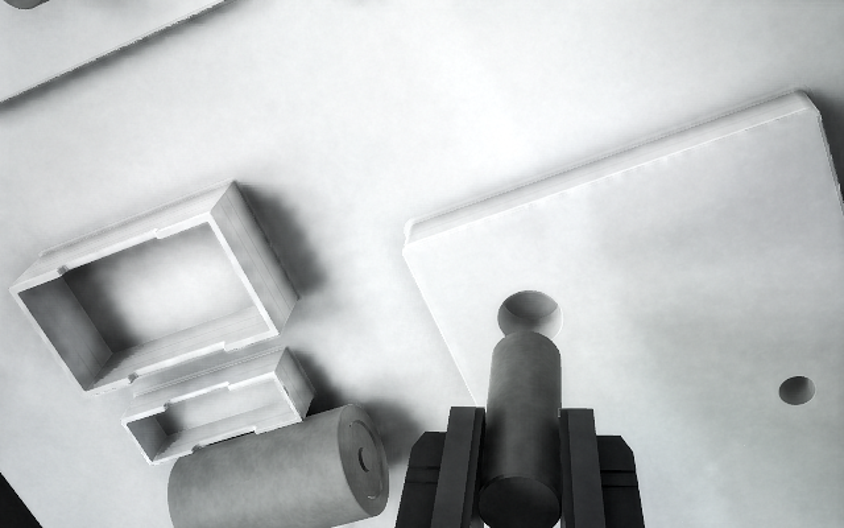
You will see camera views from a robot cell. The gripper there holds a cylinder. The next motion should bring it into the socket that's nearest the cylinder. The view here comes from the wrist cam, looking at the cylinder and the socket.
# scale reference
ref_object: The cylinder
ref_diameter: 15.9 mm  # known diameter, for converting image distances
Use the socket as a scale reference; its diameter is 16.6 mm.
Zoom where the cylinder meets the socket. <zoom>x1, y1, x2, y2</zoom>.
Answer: <zoom>270, 68, 730, 528</zoom>
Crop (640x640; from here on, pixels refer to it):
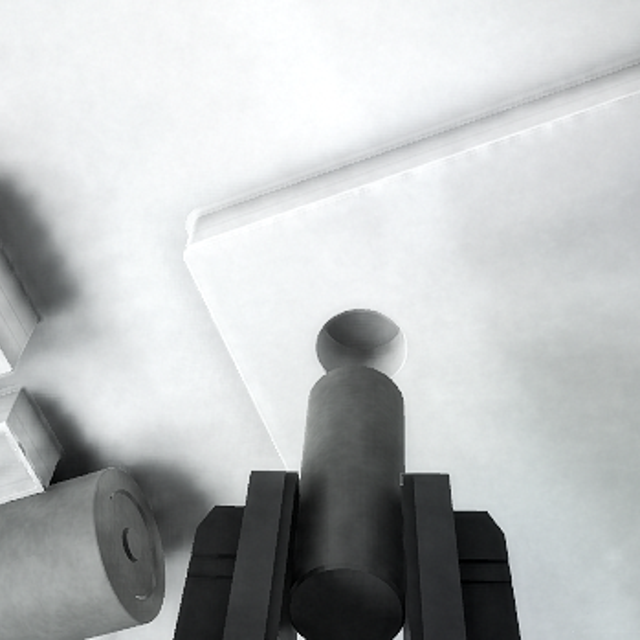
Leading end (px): [355, 404]
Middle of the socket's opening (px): [361, 348]
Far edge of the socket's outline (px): [359, 386]
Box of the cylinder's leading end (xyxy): [308, 363, 404, 444]
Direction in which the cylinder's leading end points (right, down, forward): [0.12, -0.47, 0.87]
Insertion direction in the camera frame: [0.12, -0.46, 0.88]
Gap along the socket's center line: 30.5 mm
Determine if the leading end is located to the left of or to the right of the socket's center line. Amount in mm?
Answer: Left, 0.4 mm
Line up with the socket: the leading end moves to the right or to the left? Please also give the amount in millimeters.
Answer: Right, 0.4 mm
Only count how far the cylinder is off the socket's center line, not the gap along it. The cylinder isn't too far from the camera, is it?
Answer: No, it isn't.
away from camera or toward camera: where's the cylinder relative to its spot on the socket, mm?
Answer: toward camera, 7.4 mm
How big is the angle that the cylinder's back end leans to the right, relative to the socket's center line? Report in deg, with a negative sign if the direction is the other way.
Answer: 0
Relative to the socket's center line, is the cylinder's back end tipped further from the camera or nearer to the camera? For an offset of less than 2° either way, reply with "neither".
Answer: neither
